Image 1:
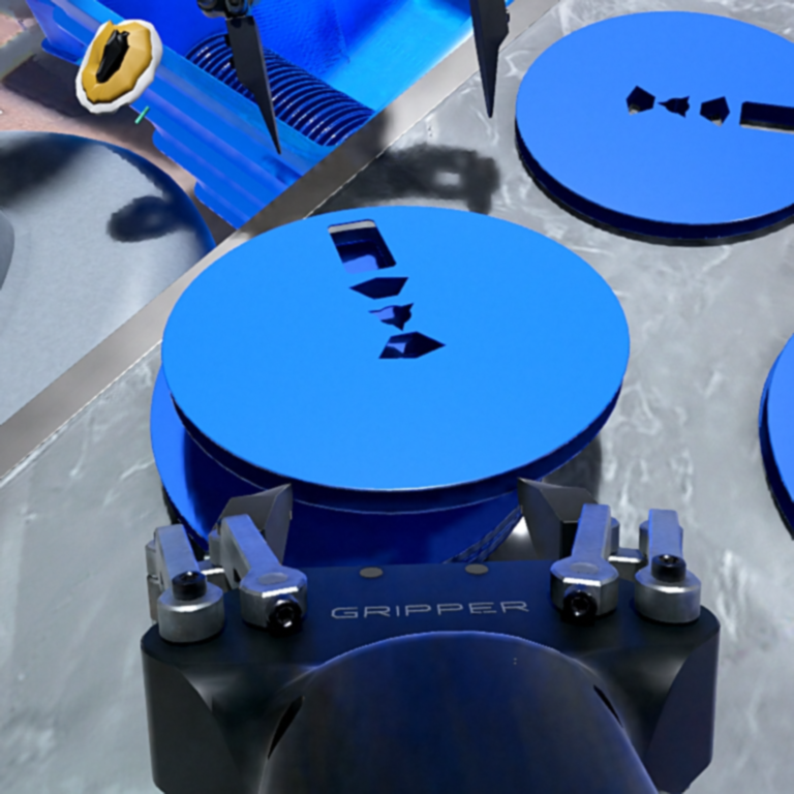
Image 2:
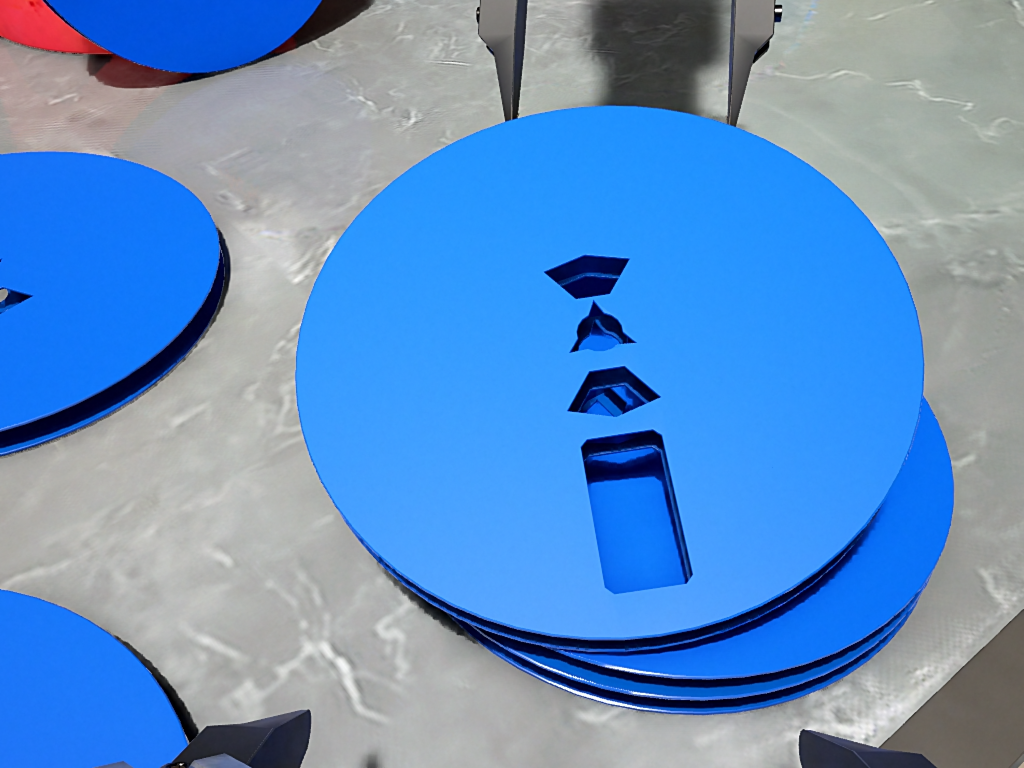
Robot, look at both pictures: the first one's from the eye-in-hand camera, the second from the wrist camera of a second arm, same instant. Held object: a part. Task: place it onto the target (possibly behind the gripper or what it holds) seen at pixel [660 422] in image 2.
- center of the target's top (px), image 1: (352, 382)
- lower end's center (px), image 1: (395, 338)
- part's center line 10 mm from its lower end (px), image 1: (394, 318)
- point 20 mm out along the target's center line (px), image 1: (345, 356)
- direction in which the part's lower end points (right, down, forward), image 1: [0.02, 0.74, 0.67]
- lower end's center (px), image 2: (600, 352)
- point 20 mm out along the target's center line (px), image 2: (668, 376)
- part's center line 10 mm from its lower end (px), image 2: (599, 334)
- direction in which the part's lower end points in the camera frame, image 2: [0.09, 0.50, 0.86]
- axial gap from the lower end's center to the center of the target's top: 27.8 mm
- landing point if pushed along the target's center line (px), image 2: (593, 417)
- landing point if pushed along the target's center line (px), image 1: (400, 375)

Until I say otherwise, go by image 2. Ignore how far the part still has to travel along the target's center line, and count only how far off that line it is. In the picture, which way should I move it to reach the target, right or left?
right

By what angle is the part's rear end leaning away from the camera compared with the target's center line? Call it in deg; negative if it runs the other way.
-17

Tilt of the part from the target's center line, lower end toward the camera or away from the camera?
away

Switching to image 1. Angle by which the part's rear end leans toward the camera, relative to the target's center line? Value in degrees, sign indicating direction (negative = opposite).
-16
